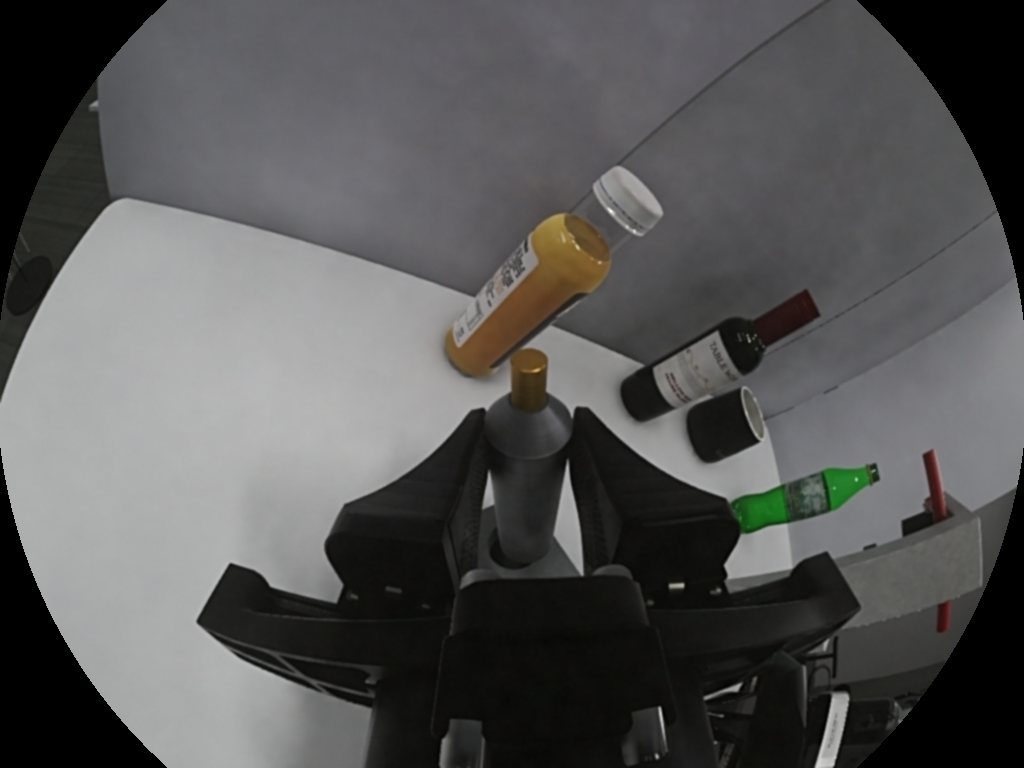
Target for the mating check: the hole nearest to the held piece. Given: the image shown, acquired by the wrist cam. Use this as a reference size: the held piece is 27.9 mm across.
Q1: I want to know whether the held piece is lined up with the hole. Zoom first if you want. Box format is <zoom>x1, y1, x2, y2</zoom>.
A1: <zoom>460, 400, 640, 580</zoom>
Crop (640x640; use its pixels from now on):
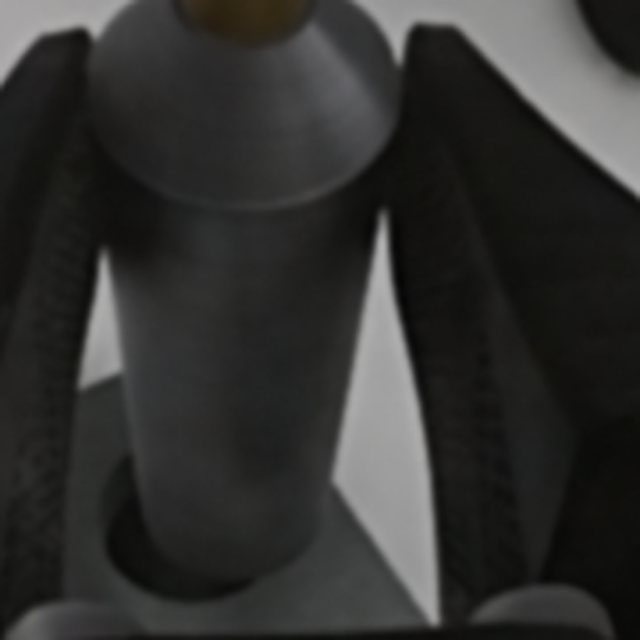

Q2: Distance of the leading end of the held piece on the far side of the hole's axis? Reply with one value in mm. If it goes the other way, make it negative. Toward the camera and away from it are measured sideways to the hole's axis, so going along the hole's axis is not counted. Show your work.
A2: Leading end at (234, 499), hole at (192, 514)
Gap along the axis ≈ 0.9 mm
Pushed straight in, it lands at (234, 501)
Its miss has a component of 12.7 px to the far side
Scale that way ≈ 5.99 px/mm
Offset = 12.7 / 5.99 = 2.1 mm
Final answer: 2.1

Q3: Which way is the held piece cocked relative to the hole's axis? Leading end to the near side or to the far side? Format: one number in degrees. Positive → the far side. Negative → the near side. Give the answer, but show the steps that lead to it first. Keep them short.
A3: If it were straight, the held piece would be seen about 21° from end-on
It's seen about 22° from end-on
Its tail end leans 22 - 21 = 1° to the far side, so its leading end points to the near side
Final answer: -1

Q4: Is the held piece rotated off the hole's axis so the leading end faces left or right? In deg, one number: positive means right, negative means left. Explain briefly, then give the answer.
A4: Leading end at (234, 499)
50 mm back along its center line: (238, 345)
If it were straight, that would be at (238, 349)
The difference has a component of 0.0 px right
At about 8.49 px/mm, that's 0.0 / 8.49 = 0.0 mm
Its tail end leans asin(0.0 / 50) = 0° that way
Final answer: 0

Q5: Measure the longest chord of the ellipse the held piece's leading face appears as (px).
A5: 185 px

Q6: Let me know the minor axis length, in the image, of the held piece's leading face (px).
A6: 166 px

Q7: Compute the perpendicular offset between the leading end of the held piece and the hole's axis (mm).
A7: 6.7 mm
